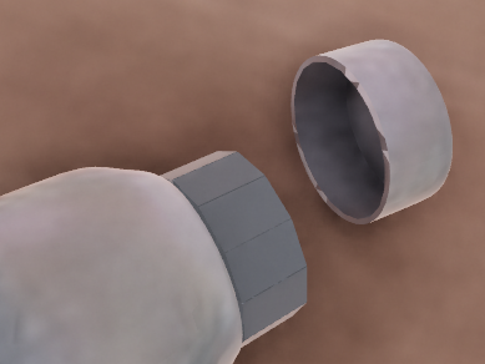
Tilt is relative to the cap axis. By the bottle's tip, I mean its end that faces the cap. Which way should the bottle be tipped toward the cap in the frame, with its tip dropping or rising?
dropping
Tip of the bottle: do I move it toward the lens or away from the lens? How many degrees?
Toward the lens, 4°
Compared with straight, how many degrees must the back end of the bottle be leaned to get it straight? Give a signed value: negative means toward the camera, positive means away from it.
+4°
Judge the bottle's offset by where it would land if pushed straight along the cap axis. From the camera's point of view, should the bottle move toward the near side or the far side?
Toward the far side.
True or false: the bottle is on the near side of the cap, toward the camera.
True
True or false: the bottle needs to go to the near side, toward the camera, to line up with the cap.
False
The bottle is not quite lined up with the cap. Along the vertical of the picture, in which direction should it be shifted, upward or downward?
Upward
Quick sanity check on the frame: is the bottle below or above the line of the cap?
Below
